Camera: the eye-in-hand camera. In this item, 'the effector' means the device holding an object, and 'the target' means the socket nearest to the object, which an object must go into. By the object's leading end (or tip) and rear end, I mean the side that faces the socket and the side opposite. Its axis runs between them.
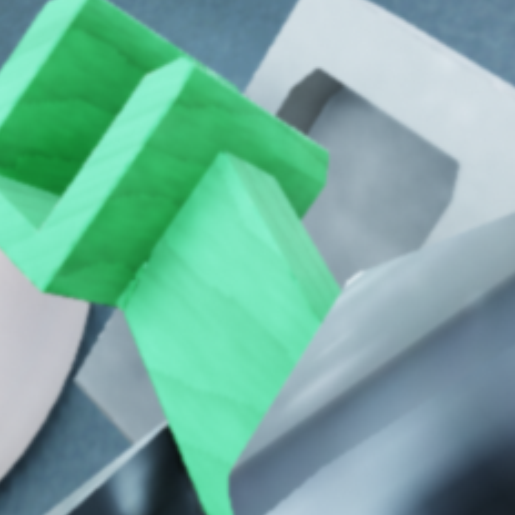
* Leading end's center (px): [226, 201]
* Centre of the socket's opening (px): [321, 214]
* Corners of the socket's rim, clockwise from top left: [308, 60], [471, 170], [336, 377], [193, 251]
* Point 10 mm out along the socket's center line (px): [289, 212]
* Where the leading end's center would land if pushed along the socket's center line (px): [242, 202]
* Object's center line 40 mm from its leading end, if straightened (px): [36, 190]

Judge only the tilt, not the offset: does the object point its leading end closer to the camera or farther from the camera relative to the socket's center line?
Farther

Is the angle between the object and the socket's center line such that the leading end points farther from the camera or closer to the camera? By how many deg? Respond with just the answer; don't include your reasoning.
Farther, 1.6°

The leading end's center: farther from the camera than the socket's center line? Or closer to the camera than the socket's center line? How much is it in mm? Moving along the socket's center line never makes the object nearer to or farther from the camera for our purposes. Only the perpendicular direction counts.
Farther, 12.9 mm

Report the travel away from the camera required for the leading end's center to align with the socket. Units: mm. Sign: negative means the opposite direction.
-12.9

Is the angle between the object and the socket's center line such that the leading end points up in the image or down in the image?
Down

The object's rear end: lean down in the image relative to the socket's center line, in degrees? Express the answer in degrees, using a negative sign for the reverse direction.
-10.4

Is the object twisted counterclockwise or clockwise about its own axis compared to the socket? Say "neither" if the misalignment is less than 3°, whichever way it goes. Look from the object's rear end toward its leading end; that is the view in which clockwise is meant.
neither

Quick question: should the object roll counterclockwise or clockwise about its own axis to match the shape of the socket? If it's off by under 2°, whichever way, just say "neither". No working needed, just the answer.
neither

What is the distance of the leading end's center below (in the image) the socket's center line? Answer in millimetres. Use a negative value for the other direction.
-1.1
